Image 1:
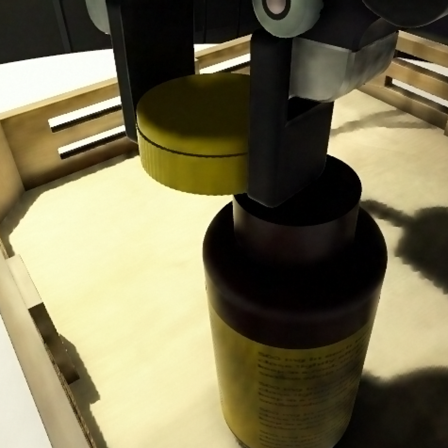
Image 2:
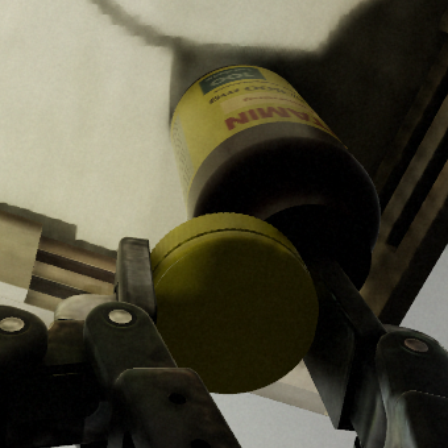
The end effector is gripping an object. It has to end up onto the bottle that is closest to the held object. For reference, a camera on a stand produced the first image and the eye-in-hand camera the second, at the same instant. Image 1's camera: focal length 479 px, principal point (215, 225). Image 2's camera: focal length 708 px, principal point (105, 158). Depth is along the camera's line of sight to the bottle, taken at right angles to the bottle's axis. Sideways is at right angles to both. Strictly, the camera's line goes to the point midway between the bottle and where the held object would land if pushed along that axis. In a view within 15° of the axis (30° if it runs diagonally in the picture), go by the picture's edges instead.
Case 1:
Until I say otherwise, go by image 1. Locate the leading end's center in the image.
(218, 153)
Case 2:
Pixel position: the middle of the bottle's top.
(295, 183)
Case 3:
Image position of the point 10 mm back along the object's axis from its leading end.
(217, 117)
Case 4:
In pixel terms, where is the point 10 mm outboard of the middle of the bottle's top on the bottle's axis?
(297, 149)
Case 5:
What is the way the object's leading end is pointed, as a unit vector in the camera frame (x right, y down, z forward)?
[0.02, 0.79, 0.61]
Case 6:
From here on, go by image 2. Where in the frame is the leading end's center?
(222, 290)
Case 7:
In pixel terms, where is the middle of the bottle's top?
(305, 264)
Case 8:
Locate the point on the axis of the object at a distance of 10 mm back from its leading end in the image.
(228, 310)
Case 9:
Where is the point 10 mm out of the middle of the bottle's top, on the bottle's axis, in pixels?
(315, 285)
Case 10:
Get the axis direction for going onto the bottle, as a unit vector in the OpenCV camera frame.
[0.02, -0.35, 0.94]
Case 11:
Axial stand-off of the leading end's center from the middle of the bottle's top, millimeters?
5 mm
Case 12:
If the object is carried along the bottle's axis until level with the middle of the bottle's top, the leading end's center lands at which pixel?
(219, 279)
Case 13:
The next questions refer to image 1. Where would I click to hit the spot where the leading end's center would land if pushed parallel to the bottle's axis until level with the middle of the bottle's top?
(219, 168)
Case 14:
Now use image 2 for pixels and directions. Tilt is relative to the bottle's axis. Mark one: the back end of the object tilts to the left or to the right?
right
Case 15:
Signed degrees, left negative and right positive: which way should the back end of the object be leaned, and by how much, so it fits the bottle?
-1.6°
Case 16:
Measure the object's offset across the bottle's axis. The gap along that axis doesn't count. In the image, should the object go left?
No
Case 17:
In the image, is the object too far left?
Yes
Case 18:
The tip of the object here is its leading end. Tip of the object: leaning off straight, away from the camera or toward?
Away
